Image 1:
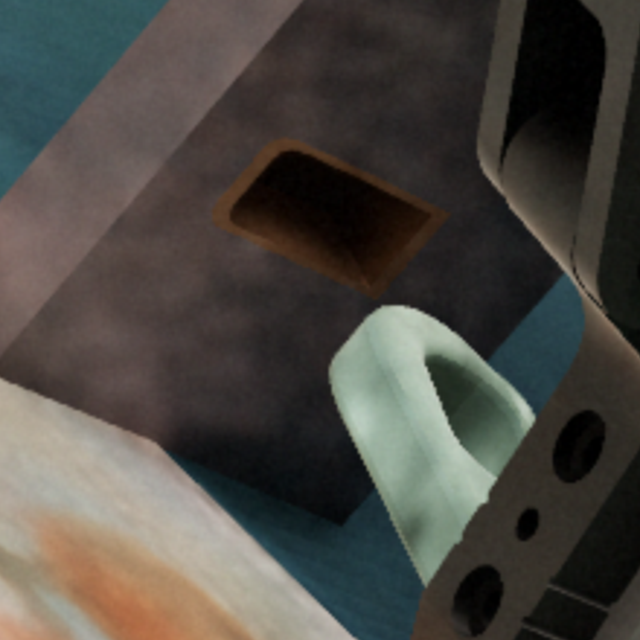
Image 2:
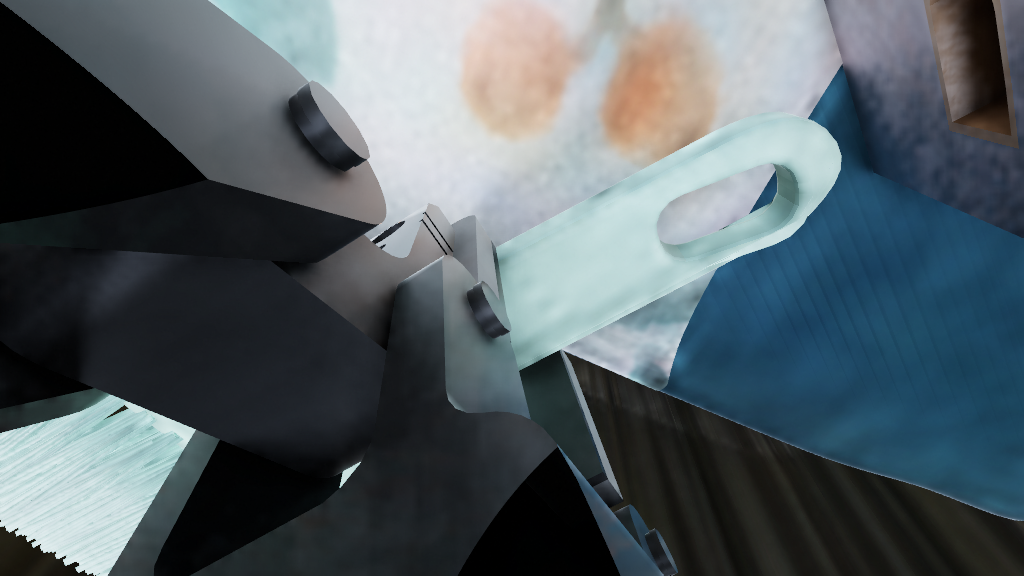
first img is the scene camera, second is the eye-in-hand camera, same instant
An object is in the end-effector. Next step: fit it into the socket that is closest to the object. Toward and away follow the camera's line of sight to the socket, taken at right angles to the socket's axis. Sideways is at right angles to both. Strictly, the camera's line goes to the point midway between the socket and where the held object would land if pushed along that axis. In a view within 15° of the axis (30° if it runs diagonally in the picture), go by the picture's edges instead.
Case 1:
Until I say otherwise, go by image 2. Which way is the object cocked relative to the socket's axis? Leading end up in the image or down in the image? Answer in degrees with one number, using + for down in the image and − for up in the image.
1.3

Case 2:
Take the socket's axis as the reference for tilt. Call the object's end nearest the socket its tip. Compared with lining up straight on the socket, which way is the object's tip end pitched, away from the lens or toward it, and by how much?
Away from the lens, 2.6°

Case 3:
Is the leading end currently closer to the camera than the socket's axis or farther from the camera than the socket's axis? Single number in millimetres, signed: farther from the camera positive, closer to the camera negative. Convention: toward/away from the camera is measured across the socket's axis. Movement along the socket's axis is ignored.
0
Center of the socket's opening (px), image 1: (328, 216)
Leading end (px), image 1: (391, 338)
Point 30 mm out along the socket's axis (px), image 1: (437, 417)
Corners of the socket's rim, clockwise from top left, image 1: (286, 143), (433, 213), (369, 287), (221, 218)
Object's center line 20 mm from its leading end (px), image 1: (464, 468)
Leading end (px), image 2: (827, 142)
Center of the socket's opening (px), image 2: (969, 64)
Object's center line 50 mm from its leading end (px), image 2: (531, 295)
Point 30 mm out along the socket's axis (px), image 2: (745, 186)
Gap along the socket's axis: 18 mm
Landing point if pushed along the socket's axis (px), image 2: (967, 66)
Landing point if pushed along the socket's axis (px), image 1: (328, 219)
